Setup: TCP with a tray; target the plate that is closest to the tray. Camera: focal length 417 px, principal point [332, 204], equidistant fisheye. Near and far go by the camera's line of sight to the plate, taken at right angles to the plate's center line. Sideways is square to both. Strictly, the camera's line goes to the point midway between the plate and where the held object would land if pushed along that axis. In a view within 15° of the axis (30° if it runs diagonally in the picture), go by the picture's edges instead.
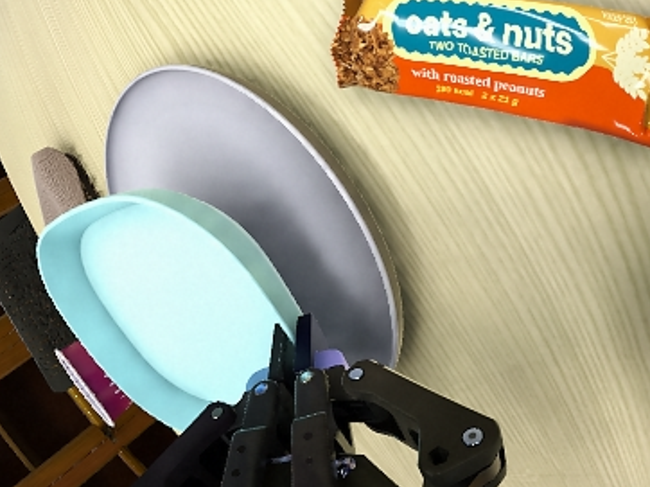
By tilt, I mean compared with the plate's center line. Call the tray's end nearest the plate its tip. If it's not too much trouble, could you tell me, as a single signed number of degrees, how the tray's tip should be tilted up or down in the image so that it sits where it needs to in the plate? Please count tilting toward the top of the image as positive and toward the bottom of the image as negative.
-11°

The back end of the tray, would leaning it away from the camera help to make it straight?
Yes

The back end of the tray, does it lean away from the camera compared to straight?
No

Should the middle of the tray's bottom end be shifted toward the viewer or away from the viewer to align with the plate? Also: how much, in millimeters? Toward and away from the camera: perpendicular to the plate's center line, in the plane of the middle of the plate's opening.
Hard to tell from this view: somewhere between 2.0 mm away and 13.0 mm away. A closer look or another angle would help.
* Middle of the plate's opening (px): [212, 269]
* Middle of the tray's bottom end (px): [192, 318]
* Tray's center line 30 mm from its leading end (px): [165, 352]
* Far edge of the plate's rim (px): [163, 311]
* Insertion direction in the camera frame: [0.54, -0.42, 0.73]
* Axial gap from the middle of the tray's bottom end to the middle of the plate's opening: 34.7 mm
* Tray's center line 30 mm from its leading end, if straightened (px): [155, 346]
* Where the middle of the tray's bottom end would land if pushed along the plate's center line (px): [230, 287]
